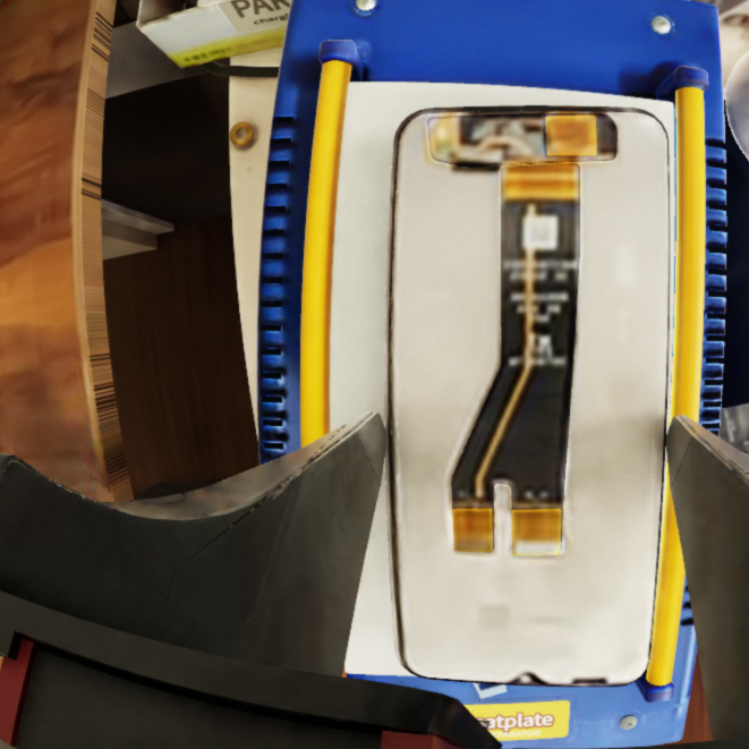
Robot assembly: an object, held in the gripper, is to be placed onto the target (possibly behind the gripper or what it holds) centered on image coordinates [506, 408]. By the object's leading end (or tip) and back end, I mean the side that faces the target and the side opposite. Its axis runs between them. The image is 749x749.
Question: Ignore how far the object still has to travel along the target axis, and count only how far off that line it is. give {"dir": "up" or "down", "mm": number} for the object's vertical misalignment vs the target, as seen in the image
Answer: {"dir": "up", "mm": 4.0}

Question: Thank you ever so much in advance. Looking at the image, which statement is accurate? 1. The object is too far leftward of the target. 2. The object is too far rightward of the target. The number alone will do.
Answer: 2

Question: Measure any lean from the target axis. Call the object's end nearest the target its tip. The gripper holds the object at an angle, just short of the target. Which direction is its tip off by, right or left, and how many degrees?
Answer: Right, 9 degrees
